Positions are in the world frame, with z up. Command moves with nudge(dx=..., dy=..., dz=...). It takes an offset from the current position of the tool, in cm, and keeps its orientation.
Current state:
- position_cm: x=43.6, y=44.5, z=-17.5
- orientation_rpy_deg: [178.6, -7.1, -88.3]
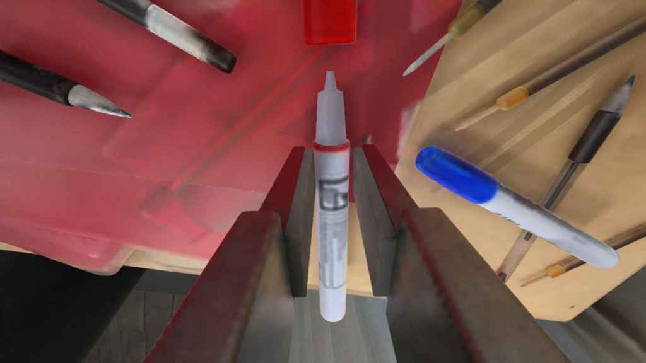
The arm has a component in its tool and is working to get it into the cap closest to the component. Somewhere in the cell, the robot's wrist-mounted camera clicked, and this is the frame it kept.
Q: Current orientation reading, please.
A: [178.6, -7.1, -88.3]
